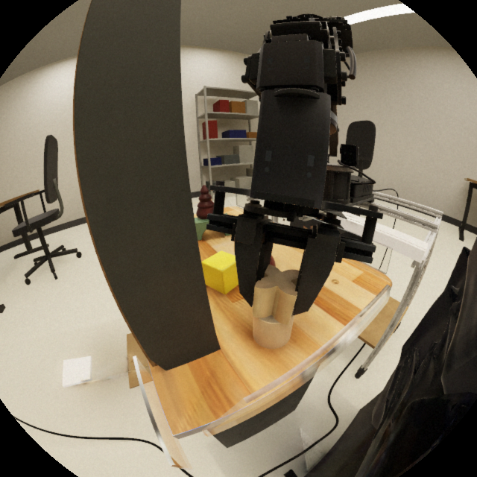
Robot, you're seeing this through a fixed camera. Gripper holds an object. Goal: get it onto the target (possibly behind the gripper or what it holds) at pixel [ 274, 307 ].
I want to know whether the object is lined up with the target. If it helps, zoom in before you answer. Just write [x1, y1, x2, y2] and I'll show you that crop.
[230, 250, 330, 350]
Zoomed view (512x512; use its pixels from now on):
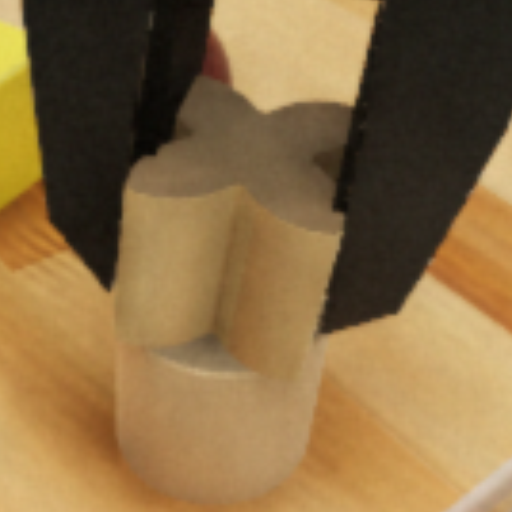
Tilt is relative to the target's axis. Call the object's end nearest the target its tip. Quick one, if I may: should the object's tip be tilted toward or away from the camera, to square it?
Toward
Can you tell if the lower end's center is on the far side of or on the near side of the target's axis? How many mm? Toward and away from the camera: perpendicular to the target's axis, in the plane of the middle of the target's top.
near side, 1.9 mm
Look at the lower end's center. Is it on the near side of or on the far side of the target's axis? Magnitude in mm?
near side, 1.9 mm
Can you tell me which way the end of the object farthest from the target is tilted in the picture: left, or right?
Right
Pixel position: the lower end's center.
[224, 295]
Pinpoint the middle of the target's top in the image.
[225, 295]
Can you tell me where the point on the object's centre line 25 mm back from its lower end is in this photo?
[251, 148]
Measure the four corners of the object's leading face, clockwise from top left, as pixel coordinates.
[158, 216], [327, 252], [299, 385], [107, 340]
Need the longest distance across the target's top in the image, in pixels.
217 px
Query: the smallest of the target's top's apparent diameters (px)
148 px
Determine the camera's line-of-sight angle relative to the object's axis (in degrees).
43 degrees
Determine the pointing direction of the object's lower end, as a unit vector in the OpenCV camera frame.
[-0.02, 0.89, 0.46]
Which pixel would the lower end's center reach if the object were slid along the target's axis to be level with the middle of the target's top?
[223, 304]
